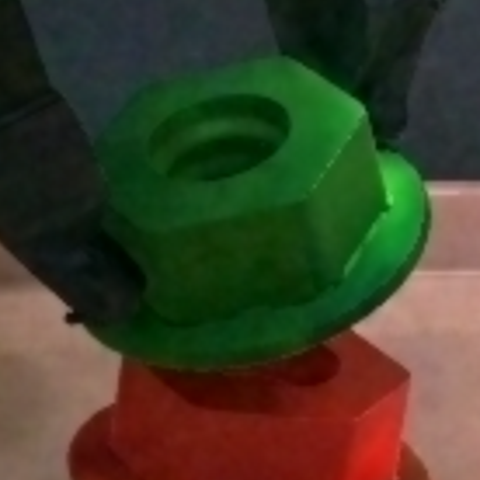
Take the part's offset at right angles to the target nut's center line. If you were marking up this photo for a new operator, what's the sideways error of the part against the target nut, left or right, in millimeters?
Left, 3.2 mm
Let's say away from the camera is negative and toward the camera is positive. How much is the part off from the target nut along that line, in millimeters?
-4.4 mm
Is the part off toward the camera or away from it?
away
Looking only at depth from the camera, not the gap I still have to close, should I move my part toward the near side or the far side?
Toward the near side.
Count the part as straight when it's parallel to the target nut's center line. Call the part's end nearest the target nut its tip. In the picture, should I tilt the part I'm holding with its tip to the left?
Yes
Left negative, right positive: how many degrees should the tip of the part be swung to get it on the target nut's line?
-19°
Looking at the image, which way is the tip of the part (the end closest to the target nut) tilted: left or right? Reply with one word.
right
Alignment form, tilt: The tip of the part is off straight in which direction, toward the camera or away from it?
The tip is off straight by 18° away from the camera.
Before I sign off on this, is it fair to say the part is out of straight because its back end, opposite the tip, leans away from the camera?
No
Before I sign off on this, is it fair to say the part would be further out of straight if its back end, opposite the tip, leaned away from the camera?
No
